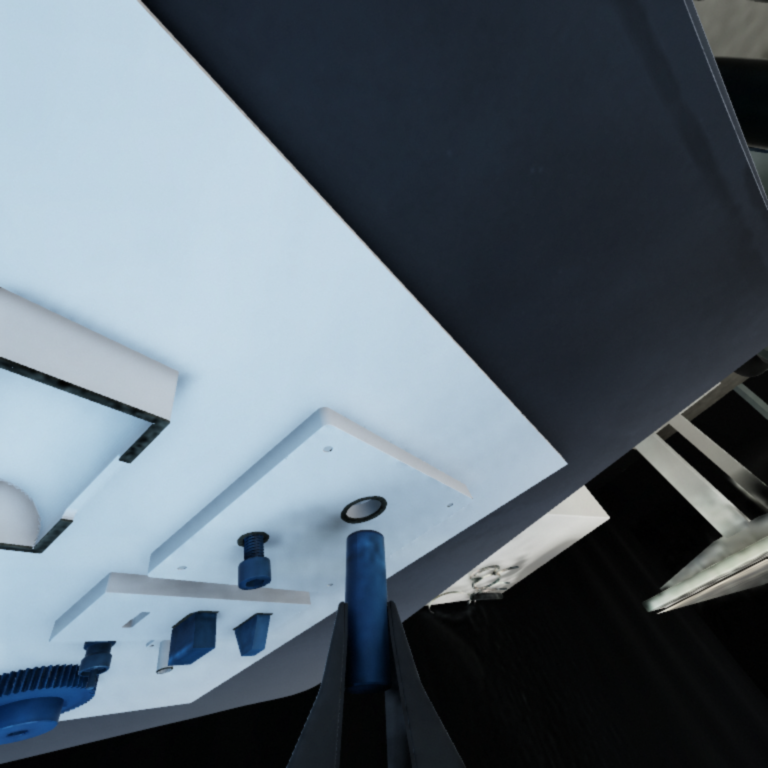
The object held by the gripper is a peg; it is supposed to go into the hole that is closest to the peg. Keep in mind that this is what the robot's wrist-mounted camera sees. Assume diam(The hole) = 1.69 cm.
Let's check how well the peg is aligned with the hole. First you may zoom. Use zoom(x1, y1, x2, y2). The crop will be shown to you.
zoom(210, 468, 510, 768)
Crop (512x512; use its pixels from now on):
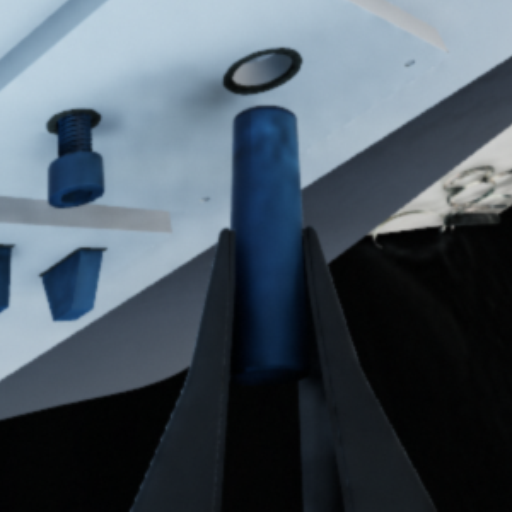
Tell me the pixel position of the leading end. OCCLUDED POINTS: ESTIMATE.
x=265, y=119
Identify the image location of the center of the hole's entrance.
x=263, y=71
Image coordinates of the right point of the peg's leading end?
x=296, y=116
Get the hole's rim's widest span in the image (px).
63 px
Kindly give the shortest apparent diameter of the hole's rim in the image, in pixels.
30 px
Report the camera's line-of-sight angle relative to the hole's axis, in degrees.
62 deg
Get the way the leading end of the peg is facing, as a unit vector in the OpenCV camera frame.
[-0.05, -0.66, 0.75]
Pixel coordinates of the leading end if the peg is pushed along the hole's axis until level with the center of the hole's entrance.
x=251, y=66
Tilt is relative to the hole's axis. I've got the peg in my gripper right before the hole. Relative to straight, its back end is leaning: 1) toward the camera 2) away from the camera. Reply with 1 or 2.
1
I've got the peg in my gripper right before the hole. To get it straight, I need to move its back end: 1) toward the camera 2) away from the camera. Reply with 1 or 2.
2
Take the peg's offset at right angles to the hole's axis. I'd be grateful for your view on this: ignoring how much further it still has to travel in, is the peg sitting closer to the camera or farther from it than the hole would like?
closer
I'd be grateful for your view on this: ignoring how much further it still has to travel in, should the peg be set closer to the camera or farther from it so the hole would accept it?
farther
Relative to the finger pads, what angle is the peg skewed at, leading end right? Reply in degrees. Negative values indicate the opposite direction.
0
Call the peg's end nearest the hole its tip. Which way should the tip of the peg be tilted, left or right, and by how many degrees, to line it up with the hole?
Left, 13 degrees
